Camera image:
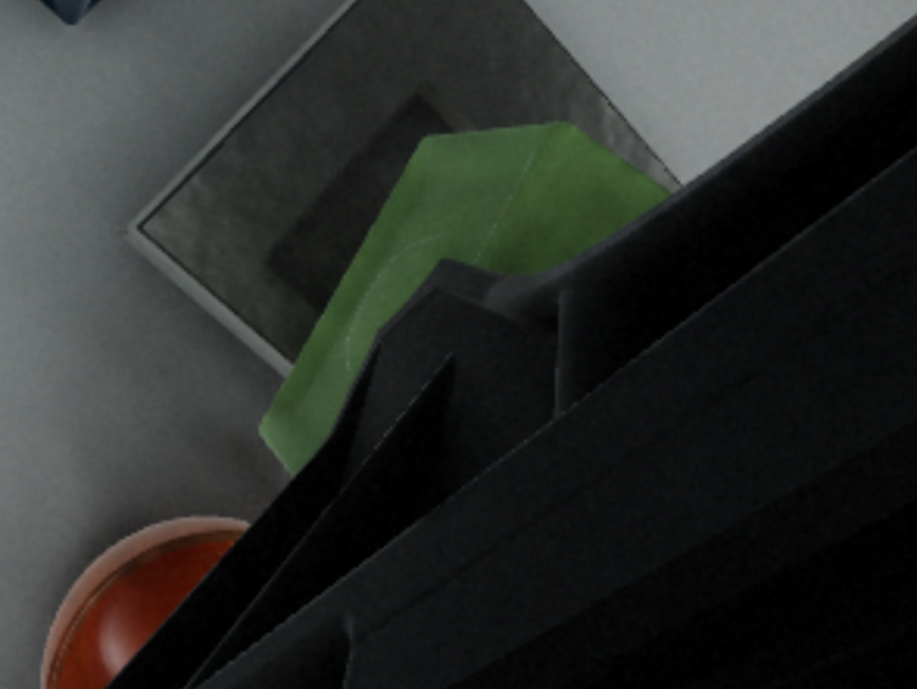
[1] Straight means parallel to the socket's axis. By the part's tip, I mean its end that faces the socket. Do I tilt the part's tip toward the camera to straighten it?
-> Yes.
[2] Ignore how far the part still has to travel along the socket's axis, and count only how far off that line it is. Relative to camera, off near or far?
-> Near
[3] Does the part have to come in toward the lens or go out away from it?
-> out
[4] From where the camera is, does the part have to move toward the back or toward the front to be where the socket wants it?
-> back
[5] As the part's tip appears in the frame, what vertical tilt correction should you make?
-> Tip tilted down
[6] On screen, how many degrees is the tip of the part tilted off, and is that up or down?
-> 6°, up
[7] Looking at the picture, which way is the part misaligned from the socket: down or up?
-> Down
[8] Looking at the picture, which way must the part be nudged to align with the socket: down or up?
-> Up
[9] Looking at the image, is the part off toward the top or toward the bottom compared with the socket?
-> It's off toward the bottom of the image.
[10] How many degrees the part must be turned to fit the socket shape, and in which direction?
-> 13° clockwise
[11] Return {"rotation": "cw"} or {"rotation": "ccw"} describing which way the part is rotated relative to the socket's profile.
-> {"rotation": "ccw"}
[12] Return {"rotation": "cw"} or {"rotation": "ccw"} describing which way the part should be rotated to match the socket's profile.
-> {"rotation": "cw"}
